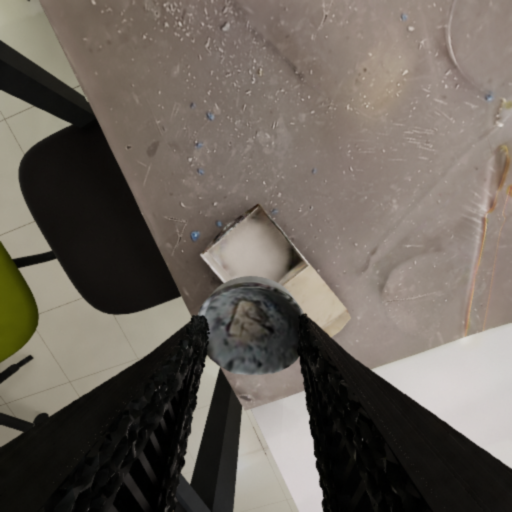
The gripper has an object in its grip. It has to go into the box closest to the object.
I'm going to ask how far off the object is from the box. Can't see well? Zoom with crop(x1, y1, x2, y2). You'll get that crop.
crop(90, 150, 360, 420)
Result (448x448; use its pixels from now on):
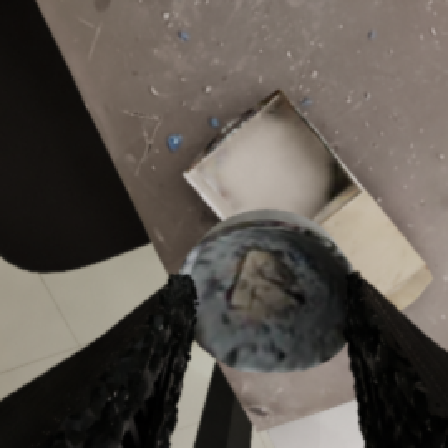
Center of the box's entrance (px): (274, 183)
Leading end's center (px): (268, 278)
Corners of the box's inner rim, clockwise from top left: (184, 174), (280, 91), (363, 193), (267, 266)
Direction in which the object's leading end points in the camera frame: [0.01, -0.27, 0.96]
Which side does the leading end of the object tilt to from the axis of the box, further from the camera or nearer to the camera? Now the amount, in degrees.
Nearer, 4°
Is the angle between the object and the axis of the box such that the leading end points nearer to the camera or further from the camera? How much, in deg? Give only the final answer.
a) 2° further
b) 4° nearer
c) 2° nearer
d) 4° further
b
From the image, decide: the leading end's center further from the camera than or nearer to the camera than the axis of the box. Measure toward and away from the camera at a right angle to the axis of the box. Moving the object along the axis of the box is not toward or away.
Further
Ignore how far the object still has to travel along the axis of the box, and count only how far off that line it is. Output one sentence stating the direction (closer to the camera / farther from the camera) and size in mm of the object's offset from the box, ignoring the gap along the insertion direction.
The object is 23 mm farther from the camera.
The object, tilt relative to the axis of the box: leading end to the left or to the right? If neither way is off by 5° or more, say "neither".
neither
